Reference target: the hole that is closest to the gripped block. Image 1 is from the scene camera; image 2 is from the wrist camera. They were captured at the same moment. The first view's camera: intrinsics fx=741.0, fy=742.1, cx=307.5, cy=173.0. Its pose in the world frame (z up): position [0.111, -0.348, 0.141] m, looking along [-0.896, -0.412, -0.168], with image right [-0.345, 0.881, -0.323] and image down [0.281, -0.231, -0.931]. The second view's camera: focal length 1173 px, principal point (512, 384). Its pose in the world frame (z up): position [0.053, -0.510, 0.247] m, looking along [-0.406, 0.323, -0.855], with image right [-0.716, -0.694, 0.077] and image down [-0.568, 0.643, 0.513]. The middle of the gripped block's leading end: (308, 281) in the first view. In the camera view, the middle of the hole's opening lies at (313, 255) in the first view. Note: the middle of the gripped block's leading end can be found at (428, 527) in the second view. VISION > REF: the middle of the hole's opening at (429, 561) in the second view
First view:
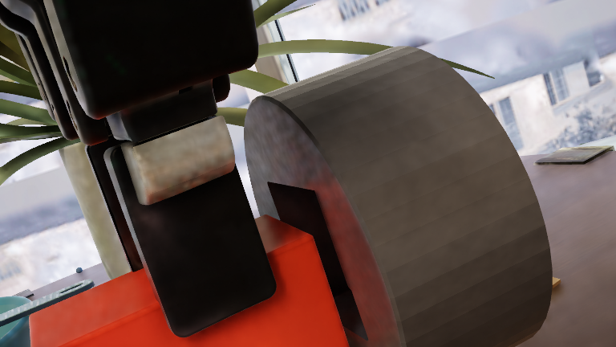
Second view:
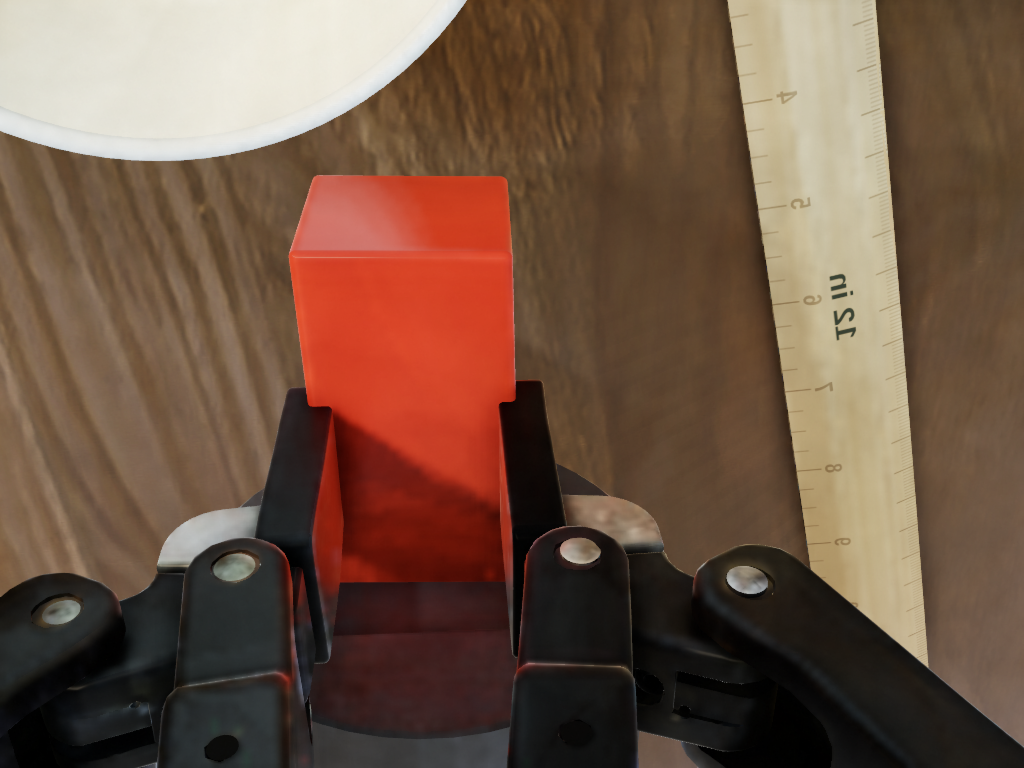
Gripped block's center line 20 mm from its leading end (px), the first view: (225, 319)
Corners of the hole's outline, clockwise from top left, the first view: (266, 181), (316, 190), (369, 342), (311, 306)
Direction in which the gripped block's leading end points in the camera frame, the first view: [0.88, -0.36, 0.31]
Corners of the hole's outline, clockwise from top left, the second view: (328, 504), (524, 498), (544, 627), (317, 636)
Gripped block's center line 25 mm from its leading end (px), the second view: (424, 400)
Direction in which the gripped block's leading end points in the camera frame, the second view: [-0.02, 0.86, 0.52]
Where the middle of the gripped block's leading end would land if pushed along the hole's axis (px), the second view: (428, 543)
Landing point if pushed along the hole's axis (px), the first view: (321, 275)
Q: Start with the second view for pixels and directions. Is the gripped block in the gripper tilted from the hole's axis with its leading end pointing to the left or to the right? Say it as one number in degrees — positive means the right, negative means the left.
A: 1
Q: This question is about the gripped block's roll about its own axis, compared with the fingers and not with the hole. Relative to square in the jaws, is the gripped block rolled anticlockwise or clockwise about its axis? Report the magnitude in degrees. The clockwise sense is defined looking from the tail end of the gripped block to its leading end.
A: 2 deg clockwise
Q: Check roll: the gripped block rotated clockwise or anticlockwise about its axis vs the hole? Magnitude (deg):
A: 3 deg clockwise
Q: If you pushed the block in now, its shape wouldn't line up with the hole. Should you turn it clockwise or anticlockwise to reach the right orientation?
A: Turn it anticlockwise.
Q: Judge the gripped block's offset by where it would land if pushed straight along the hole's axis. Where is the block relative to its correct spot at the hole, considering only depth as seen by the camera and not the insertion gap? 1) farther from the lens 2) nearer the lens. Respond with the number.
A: 1
